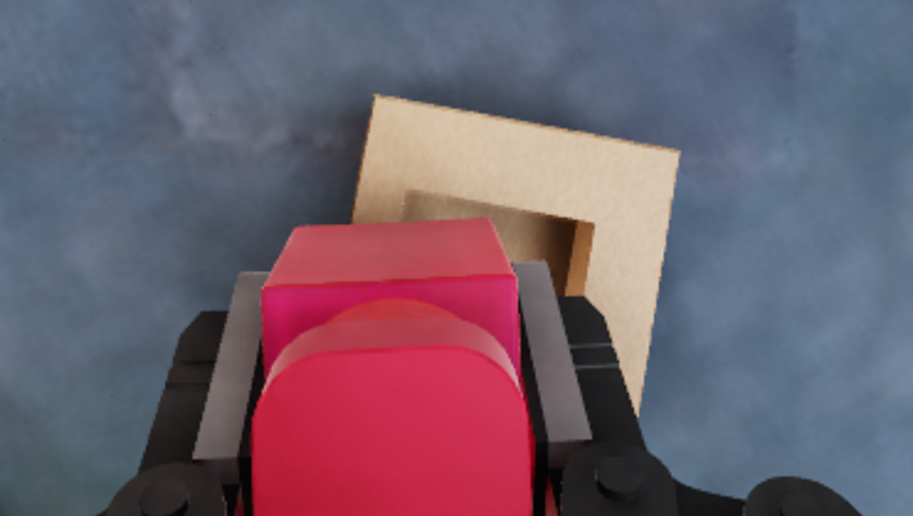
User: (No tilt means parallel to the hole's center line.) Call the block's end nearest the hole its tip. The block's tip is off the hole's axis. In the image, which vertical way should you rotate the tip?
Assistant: Down
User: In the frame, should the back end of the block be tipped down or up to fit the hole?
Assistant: up
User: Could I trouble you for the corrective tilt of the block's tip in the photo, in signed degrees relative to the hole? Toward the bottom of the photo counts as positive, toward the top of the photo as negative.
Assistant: +6.4°
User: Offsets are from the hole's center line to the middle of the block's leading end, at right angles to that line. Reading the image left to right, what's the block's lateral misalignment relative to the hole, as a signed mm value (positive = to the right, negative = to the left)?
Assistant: -14.3 mm
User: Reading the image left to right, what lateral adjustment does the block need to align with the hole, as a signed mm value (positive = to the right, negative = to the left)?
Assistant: +14.3 mm
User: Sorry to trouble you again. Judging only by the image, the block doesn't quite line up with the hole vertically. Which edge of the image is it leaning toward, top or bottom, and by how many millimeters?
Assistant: Bottom, 1.9 mm
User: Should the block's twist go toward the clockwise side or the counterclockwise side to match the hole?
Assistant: clockwise
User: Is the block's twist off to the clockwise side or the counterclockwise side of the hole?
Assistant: counterclockwise
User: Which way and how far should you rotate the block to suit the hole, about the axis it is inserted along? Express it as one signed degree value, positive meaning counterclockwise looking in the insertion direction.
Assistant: -12.9°
